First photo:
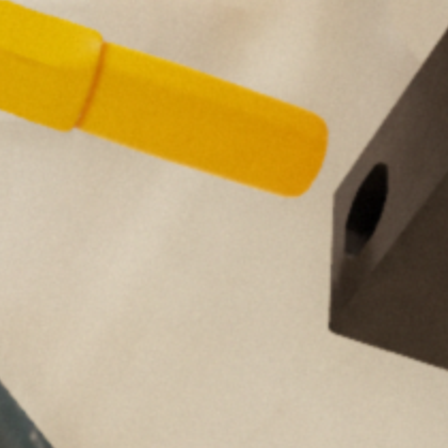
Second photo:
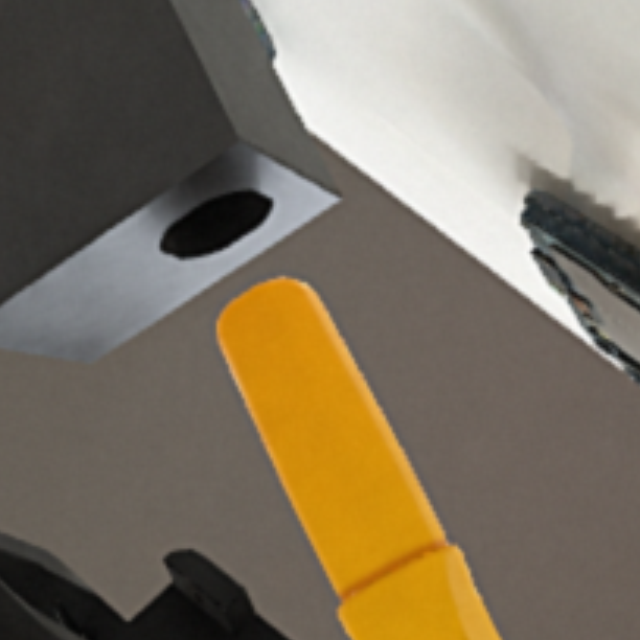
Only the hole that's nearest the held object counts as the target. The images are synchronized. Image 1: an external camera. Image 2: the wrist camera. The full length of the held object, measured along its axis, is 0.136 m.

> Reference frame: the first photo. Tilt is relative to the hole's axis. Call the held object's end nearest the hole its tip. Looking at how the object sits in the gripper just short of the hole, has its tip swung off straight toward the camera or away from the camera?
Its tip has swung 2° toward the camera.
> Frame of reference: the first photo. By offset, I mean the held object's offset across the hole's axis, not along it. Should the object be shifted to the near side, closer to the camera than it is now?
Yes
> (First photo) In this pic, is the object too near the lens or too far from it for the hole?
Too far
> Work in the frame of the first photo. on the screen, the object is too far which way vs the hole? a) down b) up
b
